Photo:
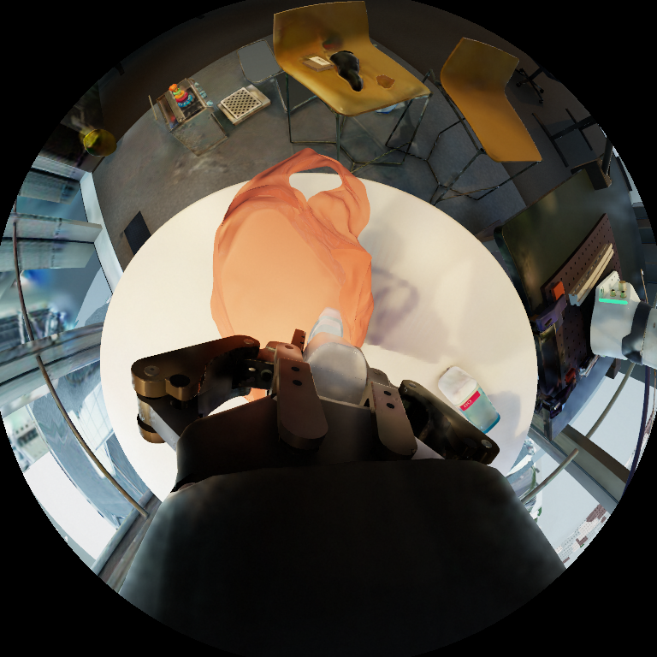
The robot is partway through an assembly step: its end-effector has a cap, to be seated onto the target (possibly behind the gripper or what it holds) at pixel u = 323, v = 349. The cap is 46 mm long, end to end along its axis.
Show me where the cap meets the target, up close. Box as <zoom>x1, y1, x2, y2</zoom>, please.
<zoom>250, 300, 390, 440</zoom>
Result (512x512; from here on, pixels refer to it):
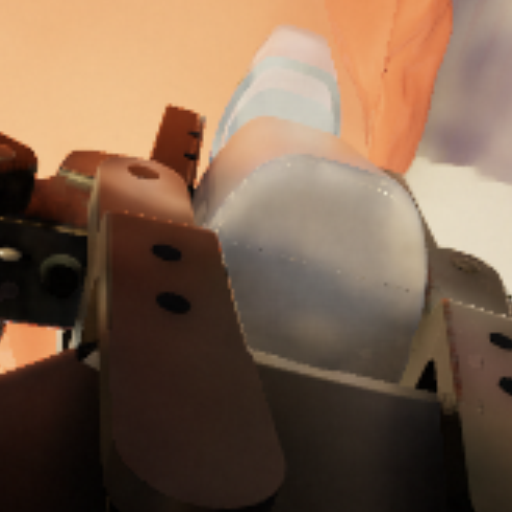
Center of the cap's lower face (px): (265, 252)
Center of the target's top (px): (270, 181)
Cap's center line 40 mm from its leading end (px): (288, 335)
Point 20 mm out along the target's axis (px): (266, 212)
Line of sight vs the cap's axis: 15°
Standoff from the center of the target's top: 40 mm
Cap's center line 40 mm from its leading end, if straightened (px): (250, 370)
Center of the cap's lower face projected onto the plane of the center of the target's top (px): (273, 182)
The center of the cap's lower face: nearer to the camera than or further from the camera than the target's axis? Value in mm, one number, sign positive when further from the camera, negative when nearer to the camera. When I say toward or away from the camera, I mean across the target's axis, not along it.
0
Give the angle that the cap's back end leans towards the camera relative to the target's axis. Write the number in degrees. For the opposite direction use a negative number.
+8
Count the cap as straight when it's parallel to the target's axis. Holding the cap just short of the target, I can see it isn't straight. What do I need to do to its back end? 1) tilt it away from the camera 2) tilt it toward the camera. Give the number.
1
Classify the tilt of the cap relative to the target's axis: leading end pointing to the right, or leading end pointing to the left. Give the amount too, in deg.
Left, 6°
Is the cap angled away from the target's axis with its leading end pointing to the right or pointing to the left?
Left
